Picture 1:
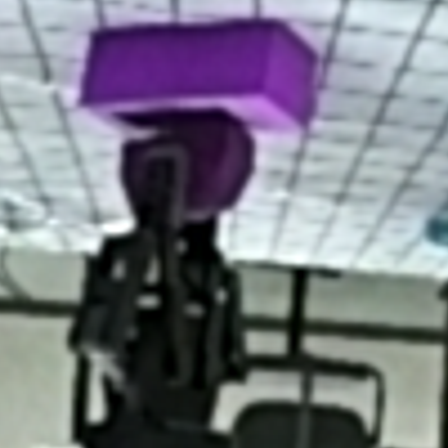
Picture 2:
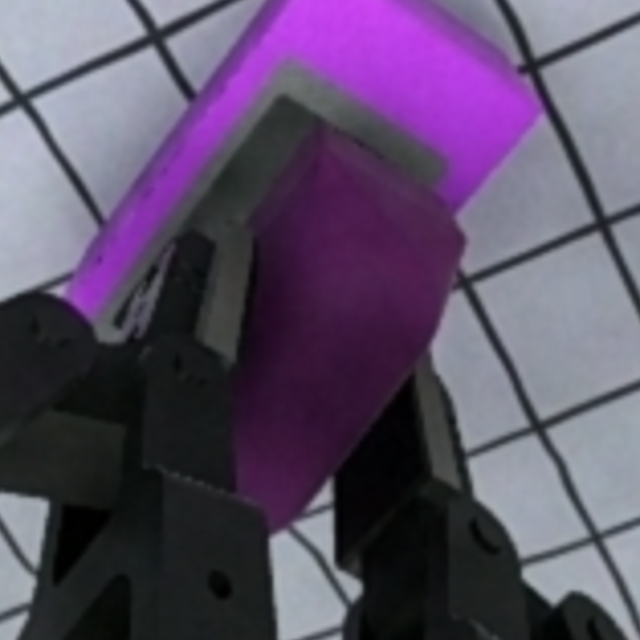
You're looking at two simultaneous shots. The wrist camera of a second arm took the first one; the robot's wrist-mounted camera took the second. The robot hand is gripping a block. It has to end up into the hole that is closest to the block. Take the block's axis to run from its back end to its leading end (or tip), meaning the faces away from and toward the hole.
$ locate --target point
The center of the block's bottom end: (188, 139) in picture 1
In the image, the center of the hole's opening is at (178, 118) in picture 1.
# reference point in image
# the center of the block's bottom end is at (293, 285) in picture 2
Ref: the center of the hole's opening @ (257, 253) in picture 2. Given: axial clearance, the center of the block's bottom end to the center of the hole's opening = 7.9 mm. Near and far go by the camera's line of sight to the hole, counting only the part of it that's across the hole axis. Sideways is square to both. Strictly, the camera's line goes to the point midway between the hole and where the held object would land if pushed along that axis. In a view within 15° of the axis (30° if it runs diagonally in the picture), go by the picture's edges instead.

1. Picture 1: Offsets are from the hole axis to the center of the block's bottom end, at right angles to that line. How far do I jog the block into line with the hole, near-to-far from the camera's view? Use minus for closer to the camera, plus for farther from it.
-5.1 mm
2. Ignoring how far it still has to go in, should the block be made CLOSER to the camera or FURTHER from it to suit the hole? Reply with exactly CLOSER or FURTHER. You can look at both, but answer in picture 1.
CLOSER
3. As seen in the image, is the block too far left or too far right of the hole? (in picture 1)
Too far right
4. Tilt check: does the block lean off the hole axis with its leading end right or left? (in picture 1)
left
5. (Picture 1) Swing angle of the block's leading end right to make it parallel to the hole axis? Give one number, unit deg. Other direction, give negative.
6
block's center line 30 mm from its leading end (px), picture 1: (186, 200)
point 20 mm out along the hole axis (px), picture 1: (172, 159)
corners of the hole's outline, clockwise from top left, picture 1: (106, 111), (221, 105), (251, 126), (139, 131)
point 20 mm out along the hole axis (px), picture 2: (249, 312)
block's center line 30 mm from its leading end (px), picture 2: (302, 375)
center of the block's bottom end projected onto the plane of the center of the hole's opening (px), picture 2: (294, 263)
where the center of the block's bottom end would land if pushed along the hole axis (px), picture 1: (190, 123)
